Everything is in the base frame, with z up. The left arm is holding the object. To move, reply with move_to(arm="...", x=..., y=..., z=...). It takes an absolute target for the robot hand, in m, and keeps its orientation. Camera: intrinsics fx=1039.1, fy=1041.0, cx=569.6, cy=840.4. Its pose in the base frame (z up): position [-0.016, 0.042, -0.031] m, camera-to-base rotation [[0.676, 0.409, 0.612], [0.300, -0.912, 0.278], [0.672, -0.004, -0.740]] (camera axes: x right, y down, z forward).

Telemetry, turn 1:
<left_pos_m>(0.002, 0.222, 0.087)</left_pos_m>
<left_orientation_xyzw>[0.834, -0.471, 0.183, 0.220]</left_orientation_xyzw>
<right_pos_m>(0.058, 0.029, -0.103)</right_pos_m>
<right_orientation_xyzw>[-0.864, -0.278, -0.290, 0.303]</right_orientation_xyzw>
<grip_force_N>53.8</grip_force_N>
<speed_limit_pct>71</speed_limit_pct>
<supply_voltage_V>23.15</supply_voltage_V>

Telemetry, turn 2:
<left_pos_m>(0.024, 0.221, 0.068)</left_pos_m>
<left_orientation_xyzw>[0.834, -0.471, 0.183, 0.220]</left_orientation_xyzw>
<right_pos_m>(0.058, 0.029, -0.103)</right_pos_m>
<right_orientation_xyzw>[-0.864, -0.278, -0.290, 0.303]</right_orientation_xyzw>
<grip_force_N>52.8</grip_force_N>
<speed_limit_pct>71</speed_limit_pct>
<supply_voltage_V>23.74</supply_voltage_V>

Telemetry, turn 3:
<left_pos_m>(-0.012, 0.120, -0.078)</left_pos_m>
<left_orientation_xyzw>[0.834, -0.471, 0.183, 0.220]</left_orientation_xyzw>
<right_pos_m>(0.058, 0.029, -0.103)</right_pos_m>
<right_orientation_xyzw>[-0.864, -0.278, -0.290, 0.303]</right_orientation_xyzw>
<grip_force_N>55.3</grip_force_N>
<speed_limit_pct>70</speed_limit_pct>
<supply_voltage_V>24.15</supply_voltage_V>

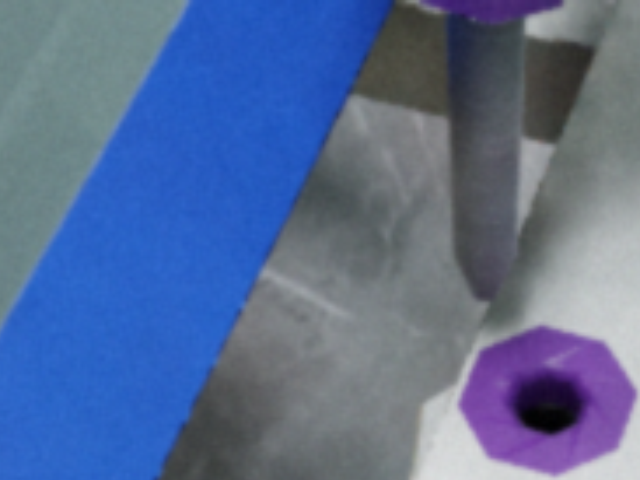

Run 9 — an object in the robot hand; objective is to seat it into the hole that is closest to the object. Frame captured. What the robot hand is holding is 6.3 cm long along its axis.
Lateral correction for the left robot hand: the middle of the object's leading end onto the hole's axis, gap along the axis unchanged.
move_to(arm="left", x=-0.006, y=0.115, z=-0.072)
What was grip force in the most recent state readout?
55.3 N
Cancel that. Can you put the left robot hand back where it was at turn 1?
move_to(arm="left", x=0.002, y=0.222, z=0.087)
